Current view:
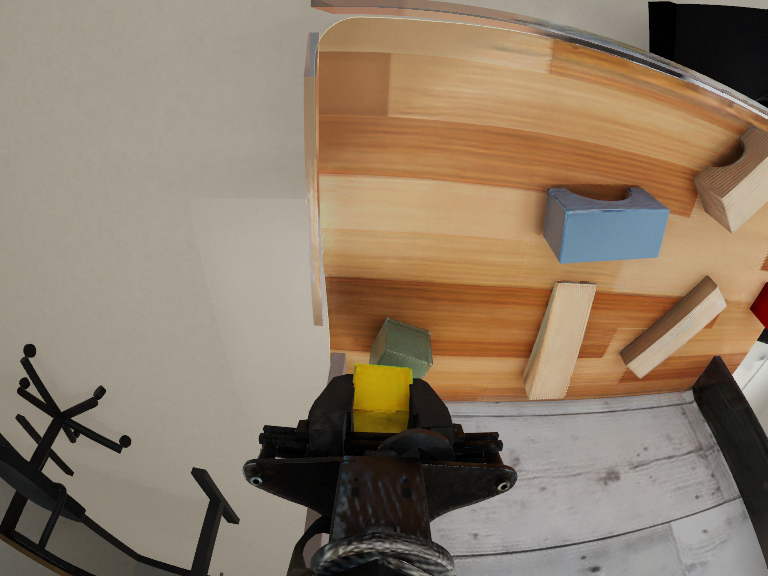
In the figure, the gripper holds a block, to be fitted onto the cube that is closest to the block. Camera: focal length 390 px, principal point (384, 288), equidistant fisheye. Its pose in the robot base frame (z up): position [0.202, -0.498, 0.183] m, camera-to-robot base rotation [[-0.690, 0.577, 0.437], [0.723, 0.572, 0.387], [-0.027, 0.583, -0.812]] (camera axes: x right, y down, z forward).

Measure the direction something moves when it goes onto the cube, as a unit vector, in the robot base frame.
[0.00, 0.00, -1.00]

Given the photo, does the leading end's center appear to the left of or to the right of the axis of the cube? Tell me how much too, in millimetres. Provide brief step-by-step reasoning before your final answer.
Leading end at (380, 382), cube at (399, 373)
Gap along the axis ≈ 21.6 mm
Pushed straight on, it lands at (381, 353)
Its miss has a component of 18.3 px to the left
Scale that way ≈ 1.75 px/mm
Offset = 18.3 / 1.75 = 10.5 mm
=> 10.5 mm left

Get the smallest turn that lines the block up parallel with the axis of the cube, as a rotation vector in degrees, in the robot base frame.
[1, 0, 0]

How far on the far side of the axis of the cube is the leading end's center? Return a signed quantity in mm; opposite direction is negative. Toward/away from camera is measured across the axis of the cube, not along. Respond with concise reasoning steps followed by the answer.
Leading end at (380, 382), cube at (399, 373)
Gap along the axis ≈ 21.6 mm
Pushed straight on, it lands at (381, 353)
Its miss has a component of 19.5 px nearer to the camera
Scale that way ≈ 1.19 px/mm
Offset = 19.5 / 1.19 = 16.4 mm
=> -16.4

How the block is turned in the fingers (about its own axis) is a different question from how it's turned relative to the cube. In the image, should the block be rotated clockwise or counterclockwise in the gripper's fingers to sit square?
counterclockwise

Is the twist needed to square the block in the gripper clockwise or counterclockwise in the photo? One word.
counterclockwise

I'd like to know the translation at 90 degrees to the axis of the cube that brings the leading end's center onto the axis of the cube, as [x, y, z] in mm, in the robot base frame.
[4.7, 18.9, 0.0]

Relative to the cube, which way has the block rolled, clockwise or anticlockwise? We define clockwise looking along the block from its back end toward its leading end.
anticlockwise

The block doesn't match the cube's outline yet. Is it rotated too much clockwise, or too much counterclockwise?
It's rotated too much counterclockwise.

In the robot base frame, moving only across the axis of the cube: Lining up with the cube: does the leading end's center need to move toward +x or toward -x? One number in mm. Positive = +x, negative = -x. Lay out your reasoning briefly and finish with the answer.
Move to the right ≈ 10.5 mm, along [-0.69, 0.72, 0.00]
Move further from the camera ≈ 16.4 mm, along [0.72, 0.69, 0.00]
x: 10.5 × -0.69 + 16.4 × 0.72 = 4.6 mm
=> +4.6

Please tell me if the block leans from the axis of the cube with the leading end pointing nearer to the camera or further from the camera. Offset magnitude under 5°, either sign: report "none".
none
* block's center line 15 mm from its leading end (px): (379, 405)
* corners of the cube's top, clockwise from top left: (385, 349), (434, 364), (412, 394), (366, 381)
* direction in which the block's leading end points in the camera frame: [0.01, -0.59, 0.81]
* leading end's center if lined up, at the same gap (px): (399, 402)
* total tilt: 1°
